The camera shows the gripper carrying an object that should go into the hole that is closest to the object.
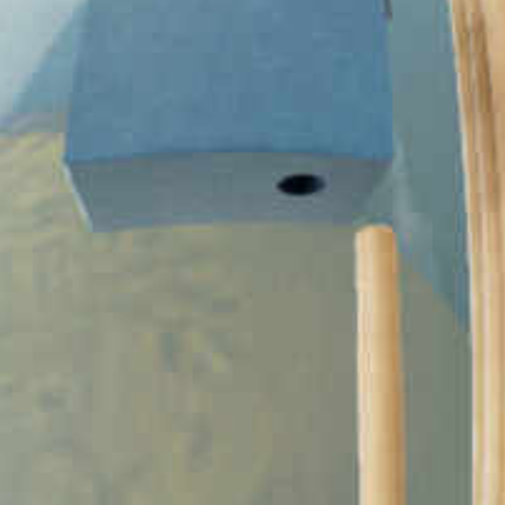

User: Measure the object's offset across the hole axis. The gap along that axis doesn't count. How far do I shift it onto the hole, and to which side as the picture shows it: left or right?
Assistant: 9.8 mm to the left
